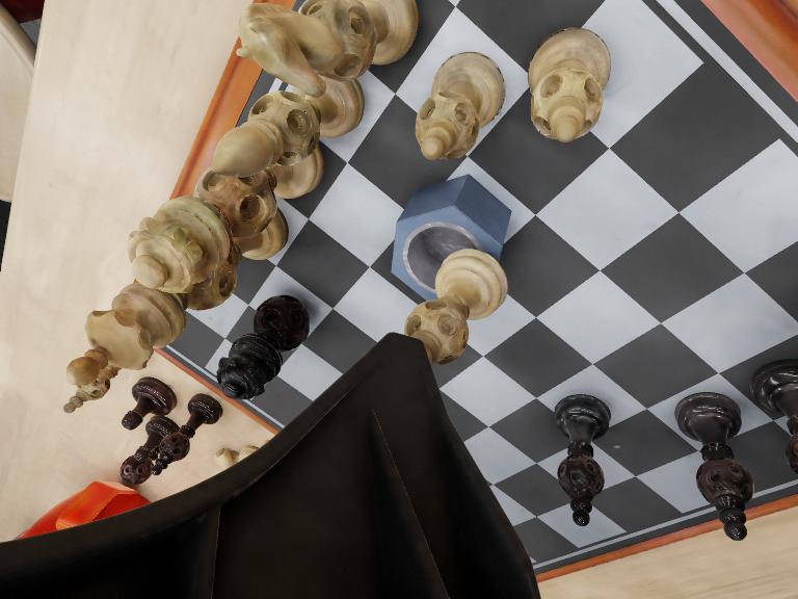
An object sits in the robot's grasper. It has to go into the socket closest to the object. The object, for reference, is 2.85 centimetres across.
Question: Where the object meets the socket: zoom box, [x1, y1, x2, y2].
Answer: [330, 160, 590, 420]
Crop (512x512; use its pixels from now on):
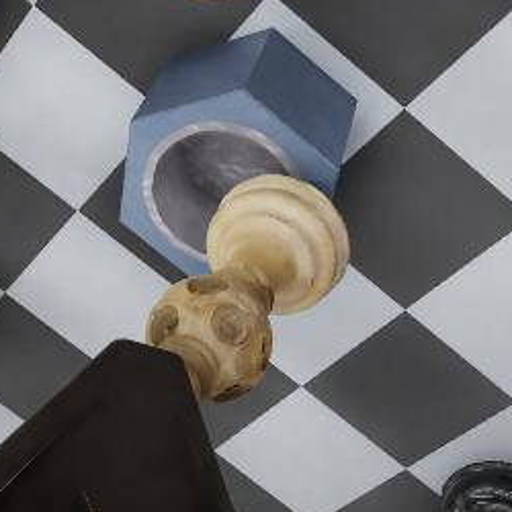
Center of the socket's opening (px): (223, 197)
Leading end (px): (281, 239)
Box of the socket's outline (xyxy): [151, 130, 297, 258]
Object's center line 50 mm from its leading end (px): (186, 360)
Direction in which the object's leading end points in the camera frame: [0.43, -0.42, 0.80]
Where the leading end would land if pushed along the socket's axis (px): (287, 222)
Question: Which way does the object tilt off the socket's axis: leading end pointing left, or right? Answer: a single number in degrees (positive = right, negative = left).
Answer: +11
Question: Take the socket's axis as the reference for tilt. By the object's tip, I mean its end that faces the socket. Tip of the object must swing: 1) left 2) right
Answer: 1
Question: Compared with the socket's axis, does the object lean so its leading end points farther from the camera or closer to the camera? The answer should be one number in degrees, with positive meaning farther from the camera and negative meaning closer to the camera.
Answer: +5
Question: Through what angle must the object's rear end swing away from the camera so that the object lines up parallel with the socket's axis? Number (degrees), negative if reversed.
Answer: +5
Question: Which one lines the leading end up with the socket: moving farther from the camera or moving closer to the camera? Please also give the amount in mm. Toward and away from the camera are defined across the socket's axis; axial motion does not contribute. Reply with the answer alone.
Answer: Closer, 0.3 mm
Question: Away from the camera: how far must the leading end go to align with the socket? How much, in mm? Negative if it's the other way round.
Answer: -0.3
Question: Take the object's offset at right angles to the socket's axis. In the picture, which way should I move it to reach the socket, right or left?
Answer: left
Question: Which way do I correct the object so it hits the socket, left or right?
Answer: left
